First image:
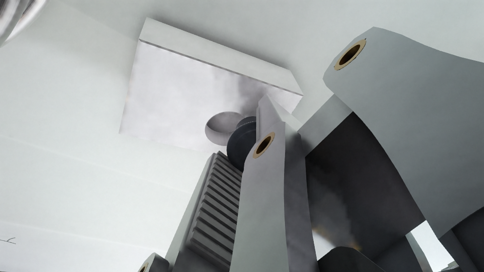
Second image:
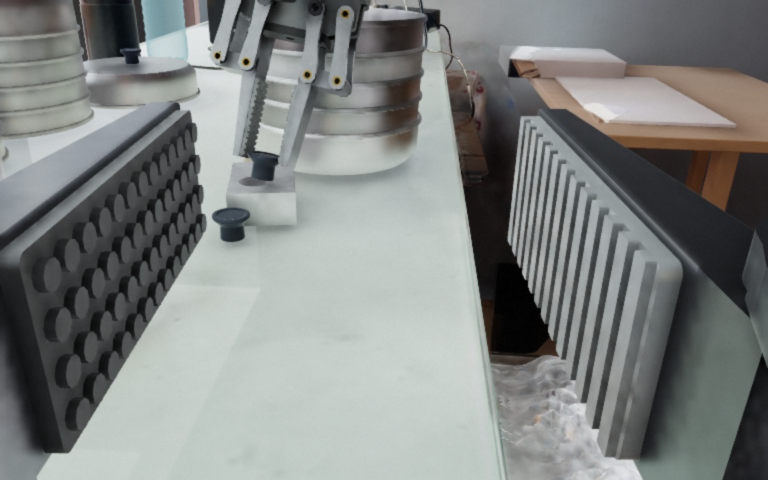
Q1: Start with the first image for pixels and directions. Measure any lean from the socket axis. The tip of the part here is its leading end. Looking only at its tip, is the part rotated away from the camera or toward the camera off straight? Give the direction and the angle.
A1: Away from the camera, 14°

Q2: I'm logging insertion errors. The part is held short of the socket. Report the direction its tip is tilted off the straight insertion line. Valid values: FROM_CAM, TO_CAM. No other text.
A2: FROM_CAM

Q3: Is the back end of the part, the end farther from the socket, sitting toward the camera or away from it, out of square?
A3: Toward the camera

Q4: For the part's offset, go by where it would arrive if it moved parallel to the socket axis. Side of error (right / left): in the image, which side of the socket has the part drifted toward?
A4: Right

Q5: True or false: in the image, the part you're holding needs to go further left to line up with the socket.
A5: True

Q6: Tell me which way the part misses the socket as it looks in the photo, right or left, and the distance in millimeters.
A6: Right, 11.1 millimeters
